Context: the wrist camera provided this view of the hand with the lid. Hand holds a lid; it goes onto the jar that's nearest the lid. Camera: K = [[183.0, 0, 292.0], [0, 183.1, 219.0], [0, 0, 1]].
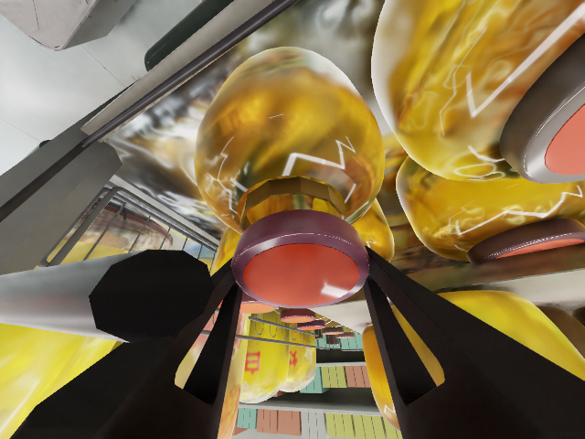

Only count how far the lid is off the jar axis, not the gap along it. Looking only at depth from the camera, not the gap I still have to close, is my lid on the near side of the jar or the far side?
It's on the far side.
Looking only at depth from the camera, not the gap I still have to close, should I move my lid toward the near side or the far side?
Toward the near side.
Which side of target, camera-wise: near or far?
Far.
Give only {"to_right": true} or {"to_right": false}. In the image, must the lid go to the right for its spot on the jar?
{"to_right": false}
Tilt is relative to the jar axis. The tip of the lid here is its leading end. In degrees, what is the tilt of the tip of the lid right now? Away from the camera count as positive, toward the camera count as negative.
+11°
